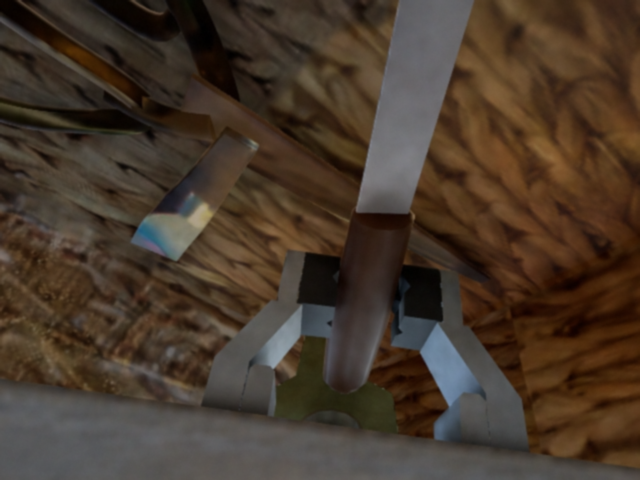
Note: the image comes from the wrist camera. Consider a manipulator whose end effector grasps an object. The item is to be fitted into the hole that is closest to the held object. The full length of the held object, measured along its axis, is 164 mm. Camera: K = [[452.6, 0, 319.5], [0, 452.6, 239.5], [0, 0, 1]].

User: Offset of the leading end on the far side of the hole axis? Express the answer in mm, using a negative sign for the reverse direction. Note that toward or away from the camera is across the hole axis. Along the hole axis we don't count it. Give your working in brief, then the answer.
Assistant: Leading end at x=344, y=381, hole at x=330, y=430
Gap along the axis ≈ 16.5 mm
Pushed straight in, it lands at x=339, y=400
Its miss has a component of 32.1 px to the far side
Scale that way ≈ 2.53 px/mm
Offset = 32.1 / 2.53 = 12.7 mm
=> 12.7

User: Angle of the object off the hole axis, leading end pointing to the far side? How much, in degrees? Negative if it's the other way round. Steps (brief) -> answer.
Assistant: Leading end at x=344, y=381
50 mm back along its center line: x=363, y=303
If it were straight, that would be at x=364, y=302
The difference has a component of 1.1 px to the near side
At about 2.78 px/mm, that's 1.1 / 2.78 = 0.4 mm
Its tail end leans asin(0.4 / 50) = 0° that way
=> 0

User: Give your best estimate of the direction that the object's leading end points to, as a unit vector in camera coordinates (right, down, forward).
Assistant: [-0.07, 0.68, 0.73]

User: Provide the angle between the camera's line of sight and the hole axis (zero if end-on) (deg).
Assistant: 21°
